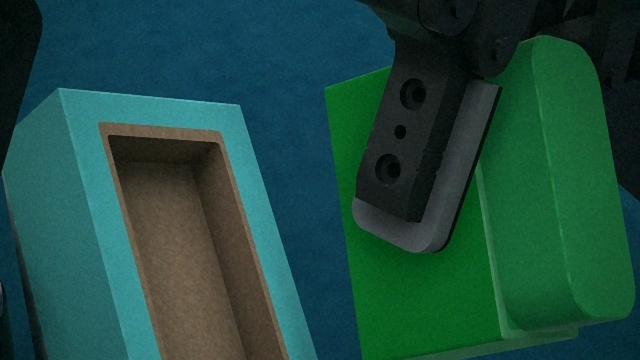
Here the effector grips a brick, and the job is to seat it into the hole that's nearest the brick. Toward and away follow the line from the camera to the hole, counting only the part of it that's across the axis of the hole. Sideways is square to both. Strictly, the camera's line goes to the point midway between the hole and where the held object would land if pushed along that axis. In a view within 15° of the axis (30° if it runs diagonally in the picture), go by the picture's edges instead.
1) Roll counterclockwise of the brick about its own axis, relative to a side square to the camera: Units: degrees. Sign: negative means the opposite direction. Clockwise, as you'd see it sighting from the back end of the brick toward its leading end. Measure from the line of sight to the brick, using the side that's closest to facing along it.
-11
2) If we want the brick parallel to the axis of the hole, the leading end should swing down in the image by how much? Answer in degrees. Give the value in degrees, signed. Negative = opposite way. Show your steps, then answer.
Leading end at [384, 227]
50 mm back along its center line: [579, 177]
If it were straight, that would be at [546, 122]
The difference has a component of 64.7 px down in the image
At about 4.91 px/mm, that's 64.7 / 4.91 = 13.2 mm
Its back end leans asin(13.2 / 50) = 15° that way, so its leading end points up in the image
Answer: 15
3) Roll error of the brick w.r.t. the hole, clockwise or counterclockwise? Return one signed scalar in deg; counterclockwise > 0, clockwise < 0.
1
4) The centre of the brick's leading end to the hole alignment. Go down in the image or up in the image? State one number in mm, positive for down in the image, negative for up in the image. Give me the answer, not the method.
-17.3
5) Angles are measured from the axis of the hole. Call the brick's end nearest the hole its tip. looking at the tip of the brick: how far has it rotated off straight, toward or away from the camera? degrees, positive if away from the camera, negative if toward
-2°
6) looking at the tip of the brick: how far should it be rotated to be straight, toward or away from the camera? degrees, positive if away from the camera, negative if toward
+2°
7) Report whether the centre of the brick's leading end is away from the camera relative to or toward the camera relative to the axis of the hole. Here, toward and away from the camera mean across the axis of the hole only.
Away
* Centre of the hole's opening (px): [199, 261]
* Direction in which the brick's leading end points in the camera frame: [-0.77, 0.22, 0.59]
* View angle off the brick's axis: 55 degrees
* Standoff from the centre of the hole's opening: 42.7 mm
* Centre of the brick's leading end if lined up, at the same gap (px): [314, 180]
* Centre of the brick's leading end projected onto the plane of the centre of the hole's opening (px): [267, 303]
